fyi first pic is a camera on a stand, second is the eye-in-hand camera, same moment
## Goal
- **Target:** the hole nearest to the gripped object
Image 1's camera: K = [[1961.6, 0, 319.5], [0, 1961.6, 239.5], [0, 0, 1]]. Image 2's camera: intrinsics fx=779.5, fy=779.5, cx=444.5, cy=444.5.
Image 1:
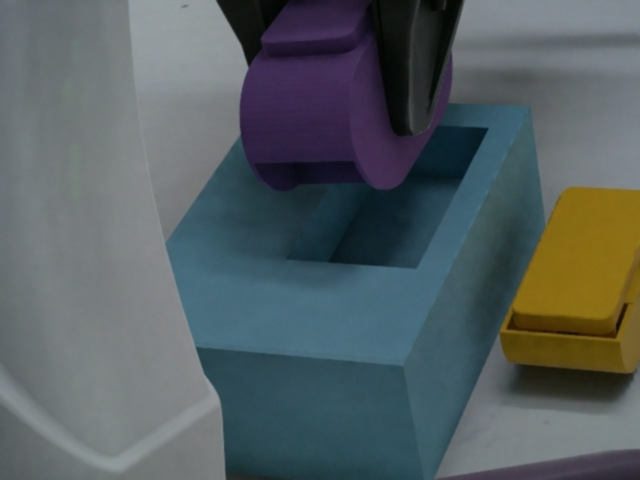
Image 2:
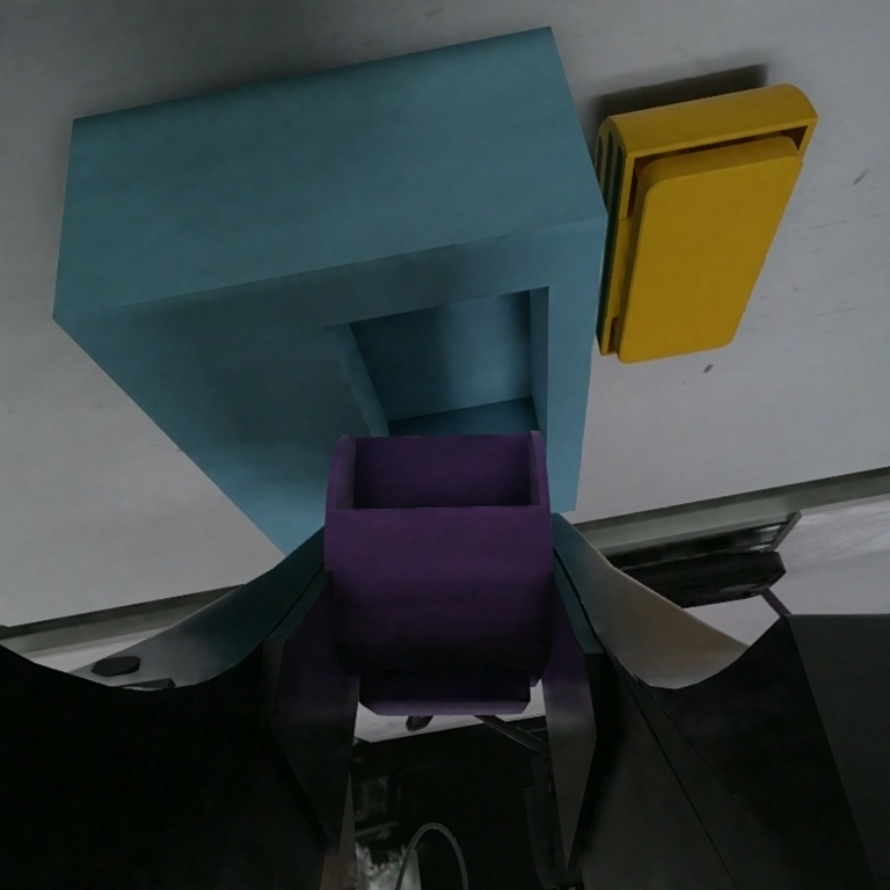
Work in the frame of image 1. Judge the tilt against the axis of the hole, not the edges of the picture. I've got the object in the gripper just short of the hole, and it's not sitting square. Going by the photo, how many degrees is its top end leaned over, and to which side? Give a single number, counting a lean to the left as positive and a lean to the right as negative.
8°

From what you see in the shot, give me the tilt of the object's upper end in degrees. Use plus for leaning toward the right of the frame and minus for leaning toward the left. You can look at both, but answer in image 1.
-8°

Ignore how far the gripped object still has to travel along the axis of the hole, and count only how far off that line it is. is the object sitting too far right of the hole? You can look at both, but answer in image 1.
no

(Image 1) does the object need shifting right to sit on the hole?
yes

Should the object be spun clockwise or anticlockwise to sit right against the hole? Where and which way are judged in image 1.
anticlockwise

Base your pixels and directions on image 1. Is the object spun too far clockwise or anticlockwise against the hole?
clockwise

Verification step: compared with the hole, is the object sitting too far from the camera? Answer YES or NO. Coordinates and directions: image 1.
YES

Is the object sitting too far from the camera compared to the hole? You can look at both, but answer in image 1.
Yes
